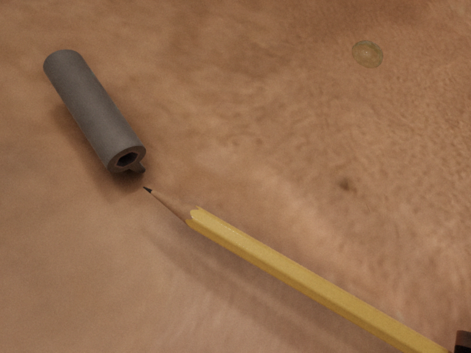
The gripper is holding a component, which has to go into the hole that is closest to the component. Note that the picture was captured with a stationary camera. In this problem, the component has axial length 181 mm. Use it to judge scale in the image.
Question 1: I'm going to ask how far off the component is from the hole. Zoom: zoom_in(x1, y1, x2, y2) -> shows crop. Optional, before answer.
zoom_in(60, 100, 260, 300)
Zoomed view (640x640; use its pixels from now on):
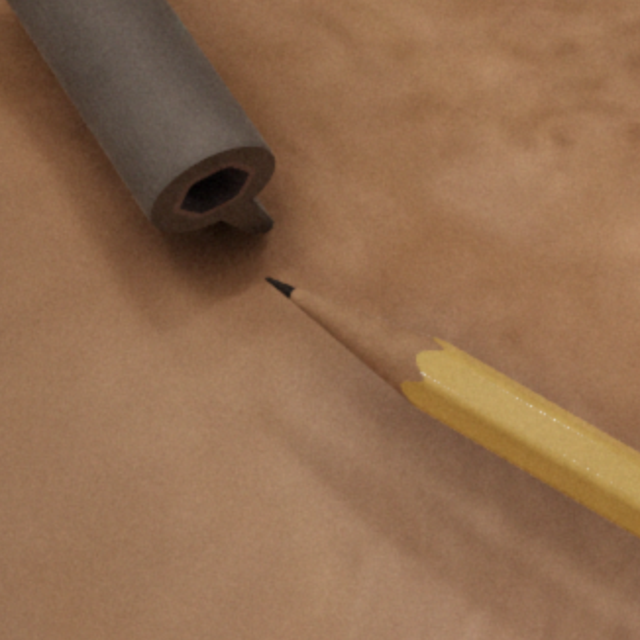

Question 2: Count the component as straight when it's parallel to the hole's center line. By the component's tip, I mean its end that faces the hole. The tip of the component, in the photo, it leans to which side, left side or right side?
left

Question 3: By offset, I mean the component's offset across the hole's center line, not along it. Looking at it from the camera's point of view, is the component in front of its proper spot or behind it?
front

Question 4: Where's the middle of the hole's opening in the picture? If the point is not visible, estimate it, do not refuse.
[215, 190]

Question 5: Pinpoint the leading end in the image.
[265, 277]

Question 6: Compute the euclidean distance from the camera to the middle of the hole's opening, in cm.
11.4 cm

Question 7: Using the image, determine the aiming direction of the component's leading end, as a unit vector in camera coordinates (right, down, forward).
[-0.87, -0.48, 0.11]

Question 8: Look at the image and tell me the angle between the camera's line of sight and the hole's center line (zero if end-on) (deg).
63°

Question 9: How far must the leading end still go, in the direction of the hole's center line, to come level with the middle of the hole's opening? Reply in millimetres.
14 mm

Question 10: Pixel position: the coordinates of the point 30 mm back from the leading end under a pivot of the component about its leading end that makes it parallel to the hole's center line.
[424, 514]

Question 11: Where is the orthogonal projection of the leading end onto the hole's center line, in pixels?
[279, 286]

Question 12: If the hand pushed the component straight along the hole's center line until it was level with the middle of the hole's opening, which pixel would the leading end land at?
[199, 178]
